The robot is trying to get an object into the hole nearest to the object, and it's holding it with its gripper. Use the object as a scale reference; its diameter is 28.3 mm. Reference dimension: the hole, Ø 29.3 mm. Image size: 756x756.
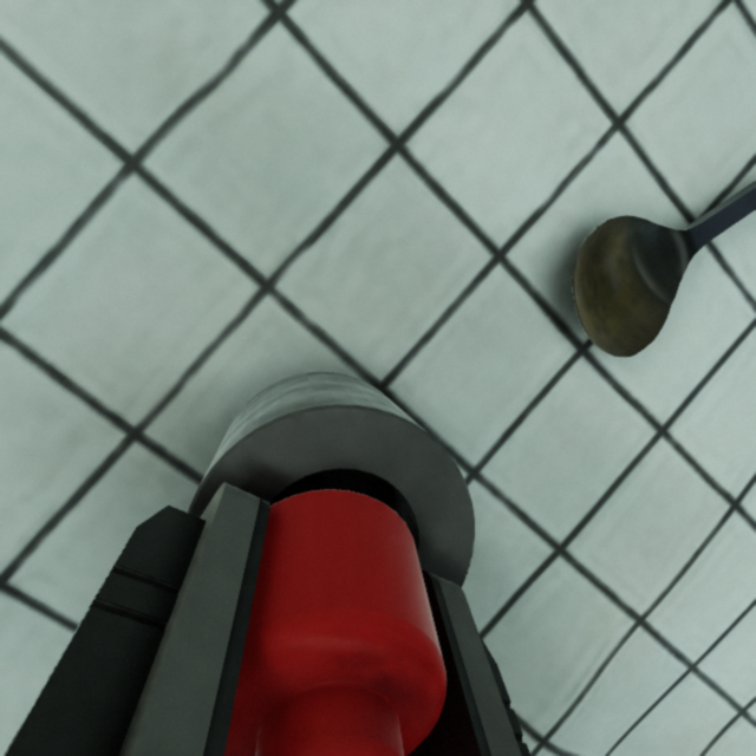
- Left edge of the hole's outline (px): (250, 571)
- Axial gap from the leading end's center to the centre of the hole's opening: 6.7 mm
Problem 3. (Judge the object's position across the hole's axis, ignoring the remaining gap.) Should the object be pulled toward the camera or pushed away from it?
pushed
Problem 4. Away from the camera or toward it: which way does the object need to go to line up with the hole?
away
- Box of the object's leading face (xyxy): [232, 485, 414, 627]
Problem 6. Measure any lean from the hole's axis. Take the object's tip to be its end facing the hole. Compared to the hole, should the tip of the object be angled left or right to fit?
Left.
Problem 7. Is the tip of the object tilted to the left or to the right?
The tip is tilted to the right.
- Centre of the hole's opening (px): (337, 550)
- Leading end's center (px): (326, 561)
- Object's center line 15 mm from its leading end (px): (327, 652)
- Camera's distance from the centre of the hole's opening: 8.2 cm
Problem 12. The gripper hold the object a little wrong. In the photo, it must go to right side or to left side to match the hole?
Right side
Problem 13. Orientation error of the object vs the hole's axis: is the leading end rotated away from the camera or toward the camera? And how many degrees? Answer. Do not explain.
13° toward
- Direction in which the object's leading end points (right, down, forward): [-0.12, -0.37, 0.92]
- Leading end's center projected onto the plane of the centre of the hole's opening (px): (323, 540)
